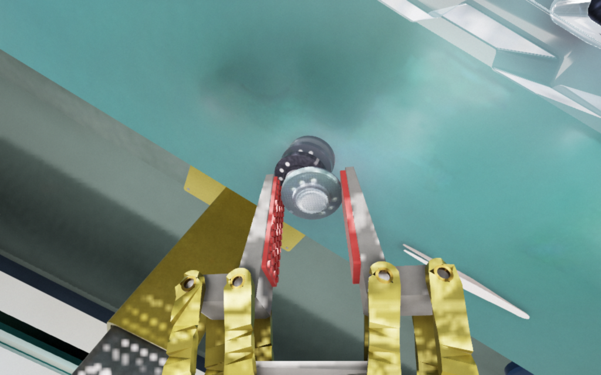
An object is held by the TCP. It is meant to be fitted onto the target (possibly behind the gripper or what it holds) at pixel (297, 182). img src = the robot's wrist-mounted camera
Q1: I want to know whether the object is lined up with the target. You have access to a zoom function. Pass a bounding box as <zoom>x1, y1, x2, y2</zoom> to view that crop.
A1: <zoom>260, 160, 360, 260</zoom>
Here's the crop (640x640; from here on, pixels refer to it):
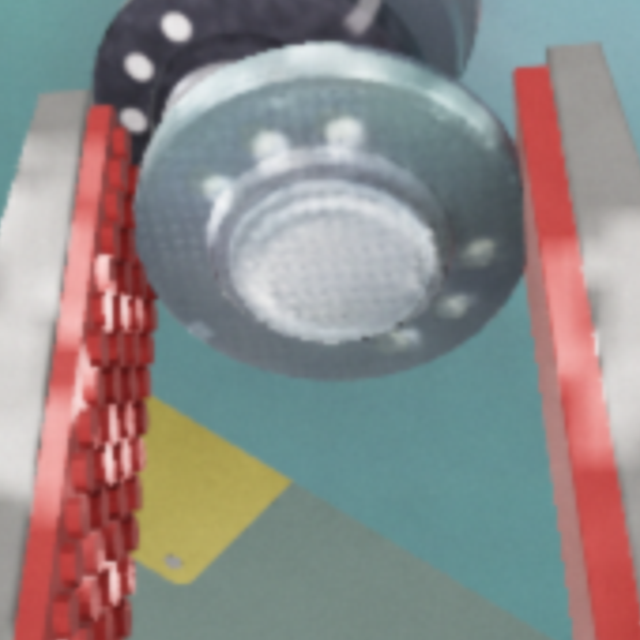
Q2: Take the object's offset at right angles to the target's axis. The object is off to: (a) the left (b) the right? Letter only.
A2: b
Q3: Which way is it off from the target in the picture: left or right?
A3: Right
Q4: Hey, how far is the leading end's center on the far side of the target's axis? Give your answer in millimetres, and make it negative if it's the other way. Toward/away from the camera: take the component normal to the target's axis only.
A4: -5.7
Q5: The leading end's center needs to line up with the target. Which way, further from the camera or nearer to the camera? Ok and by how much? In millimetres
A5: further, 5.7 mm
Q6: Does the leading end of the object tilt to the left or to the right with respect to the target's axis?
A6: left
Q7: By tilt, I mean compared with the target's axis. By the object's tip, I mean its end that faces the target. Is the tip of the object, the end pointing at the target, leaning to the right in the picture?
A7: No
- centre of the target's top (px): (243, 147)
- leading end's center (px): (331, 205)
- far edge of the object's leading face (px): (272, 339)
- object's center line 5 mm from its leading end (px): (330, 238)
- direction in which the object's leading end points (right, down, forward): [0.06, -0.59, 0.80]
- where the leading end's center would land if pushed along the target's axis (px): (354, 144)
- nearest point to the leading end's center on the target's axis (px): (215, 206)
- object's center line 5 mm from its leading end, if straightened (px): (319, 237)
